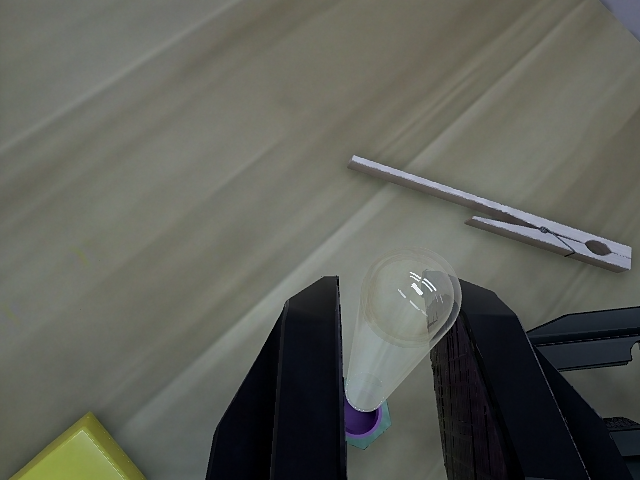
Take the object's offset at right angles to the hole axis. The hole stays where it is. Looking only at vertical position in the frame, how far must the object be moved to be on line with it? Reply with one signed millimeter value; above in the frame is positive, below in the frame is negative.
-7.4 mm
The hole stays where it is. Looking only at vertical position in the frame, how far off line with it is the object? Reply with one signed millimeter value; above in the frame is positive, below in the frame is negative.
+7.4 mm
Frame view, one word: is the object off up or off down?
up
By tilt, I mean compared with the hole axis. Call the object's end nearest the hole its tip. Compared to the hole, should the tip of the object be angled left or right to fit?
Right.
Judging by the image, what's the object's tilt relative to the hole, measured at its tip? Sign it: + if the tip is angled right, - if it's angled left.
-2.0°
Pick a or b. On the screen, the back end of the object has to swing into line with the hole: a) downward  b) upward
a
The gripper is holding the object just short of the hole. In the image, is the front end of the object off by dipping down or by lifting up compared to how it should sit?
down
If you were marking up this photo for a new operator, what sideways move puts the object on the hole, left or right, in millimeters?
Left, 3.3 mm
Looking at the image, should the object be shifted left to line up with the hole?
Yes
